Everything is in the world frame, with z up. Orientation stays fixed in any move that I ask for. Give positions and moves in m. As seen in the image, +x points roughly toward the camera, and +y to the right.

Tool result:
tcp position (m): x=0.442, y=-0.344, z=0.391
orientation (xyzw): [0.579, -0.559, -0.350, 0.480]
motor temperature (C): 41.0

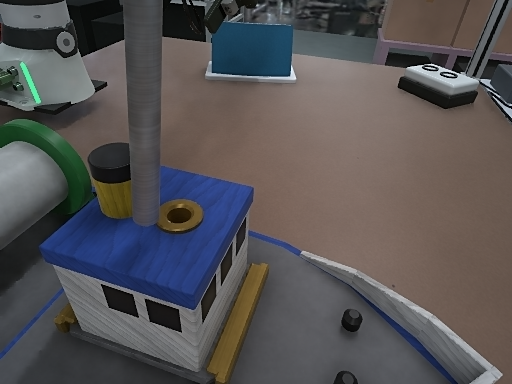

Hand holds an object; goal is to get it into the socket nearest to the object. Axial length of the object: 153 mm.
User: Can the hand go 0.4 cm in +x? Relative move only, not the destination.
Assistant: x=0.004, y=0.000, z=0.000
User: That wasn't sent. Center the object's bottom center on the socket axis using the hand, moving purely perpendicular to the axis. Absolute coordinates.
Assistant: x=0.432, y=-0.335, z=0.391
